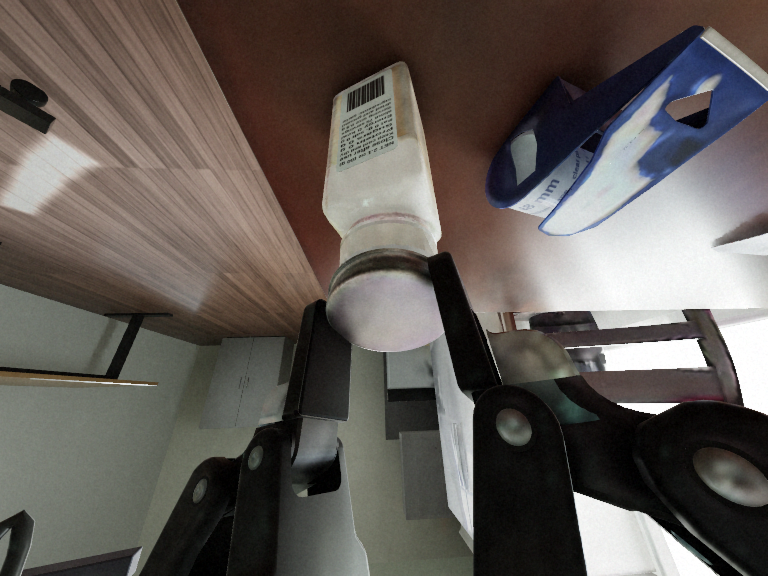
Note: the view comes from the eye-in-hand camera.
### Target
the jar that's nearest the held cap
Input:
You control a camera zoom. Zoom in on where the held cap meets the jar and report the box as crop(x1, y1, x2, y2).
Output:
crop(300, 170, 510, 380)
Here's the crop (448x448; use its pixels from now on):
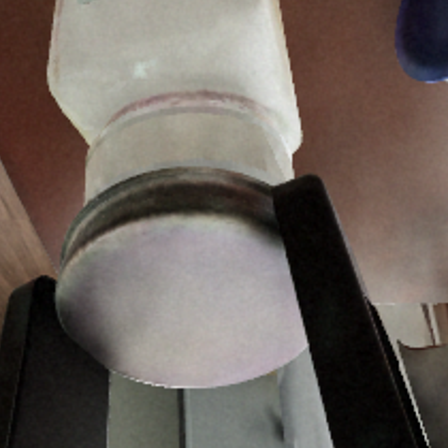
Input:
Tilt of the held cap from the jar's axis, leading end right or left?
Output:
right
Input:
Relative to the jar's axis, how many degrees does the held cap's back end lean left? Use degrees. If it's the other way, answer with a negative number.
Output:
+2
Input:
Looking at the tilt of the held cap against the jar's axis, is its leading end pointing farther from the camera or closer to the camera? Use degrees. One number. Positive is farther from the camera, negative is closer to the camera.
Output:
+20
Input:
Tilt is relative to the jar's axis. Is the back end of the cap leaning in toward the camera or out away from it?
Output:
toward
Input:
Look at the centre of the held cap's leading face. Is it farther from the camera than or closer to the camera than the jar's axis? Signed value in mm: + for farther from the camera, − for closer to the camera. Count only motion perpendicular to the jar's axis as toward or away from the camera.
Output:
0
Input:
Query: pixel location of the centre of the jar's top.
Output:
[190, 222]
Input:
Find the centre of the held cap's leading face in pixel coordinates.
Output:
[190, 271]
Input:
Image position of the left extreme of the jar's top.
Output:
[84, 227]
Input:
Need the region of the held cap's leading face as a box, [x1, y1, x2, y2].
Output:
[61, 165, 322, 344]
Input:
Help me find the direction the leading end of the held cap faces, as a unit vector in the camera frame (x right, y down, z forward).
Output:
[0.03, -0.70, 0.71]
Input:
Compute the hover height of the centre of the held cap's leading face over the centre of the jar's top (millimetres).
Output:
10 mm
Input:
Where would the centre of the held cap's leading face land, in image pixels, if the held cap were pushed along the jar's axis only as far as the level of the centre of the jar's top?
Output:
[188, 221]
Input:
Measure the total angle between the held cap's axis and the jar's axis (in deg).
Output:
20 degrees
